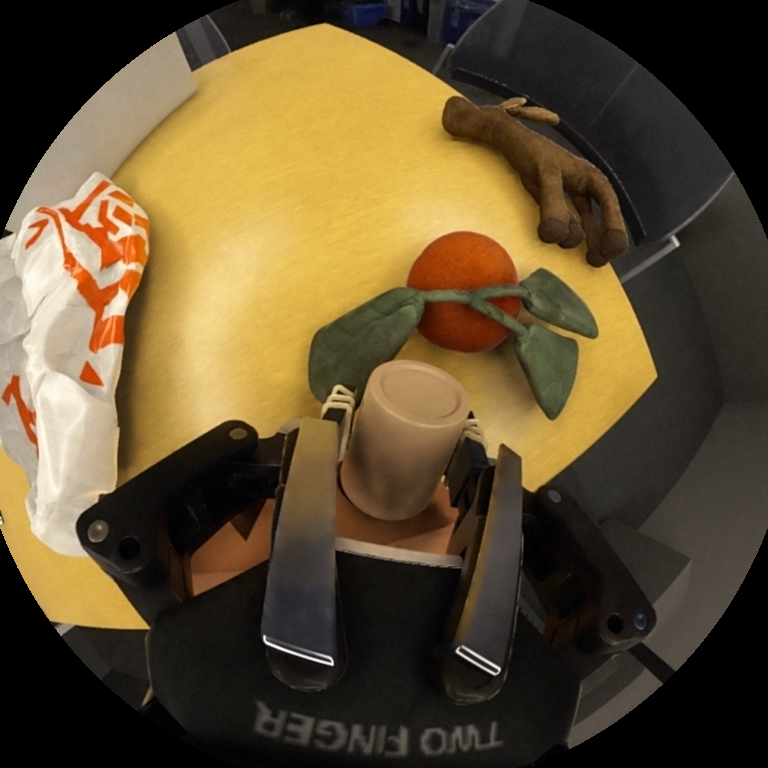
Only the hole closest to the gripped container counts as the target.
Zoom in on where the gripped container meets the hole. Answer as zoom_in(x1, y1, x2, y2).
zoom_in(260, 310, 510, 560)
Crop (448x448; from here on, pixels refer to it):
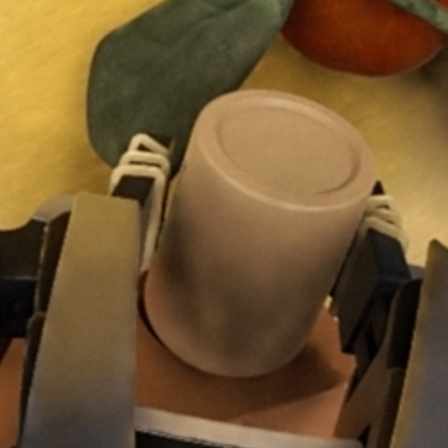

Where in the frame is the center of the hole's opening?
x=217, y=302

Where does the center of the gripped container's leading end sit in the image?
x=230, y=300

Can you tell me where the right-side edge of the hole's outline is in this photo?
x=295, y=327

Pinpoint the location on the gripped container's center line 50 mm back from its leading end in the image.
x=284, y=155

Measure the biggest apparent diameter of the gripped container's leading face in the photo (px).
171 px

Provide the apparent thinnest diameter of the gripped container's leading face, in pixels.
137 px

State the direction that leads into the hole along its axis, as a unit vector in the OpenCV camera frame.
[-0.22, 0.87, 0.45]

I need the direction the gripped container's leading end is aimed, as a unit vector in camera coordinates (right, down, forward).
[-0.20, 0.79, 0.59]

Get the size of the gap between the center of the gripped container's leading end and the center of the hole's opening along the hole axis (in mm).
8 mm

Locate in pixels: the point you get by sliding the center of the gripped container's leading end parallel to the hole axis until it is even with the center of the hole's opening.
x=224, y=318

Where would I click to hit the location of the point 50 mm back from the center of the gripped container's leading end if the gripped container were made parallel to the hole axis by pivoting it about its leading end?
x=286, y=134

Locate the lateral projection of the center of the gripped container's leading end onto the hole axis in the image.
x=223, y=284

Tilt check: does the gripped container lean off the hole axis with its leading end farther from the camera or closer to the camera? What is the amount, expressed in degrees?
farther, 9°

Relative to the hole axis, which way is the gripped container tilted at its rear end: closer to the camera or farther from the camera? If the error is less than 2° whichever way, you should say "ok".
closer

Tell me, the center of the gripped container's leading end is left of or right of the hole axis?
right

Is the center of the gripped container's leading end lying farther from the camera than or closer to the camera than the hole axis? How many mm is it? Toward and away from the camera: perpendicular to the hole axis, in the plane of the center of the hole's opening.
closer, 5 mm
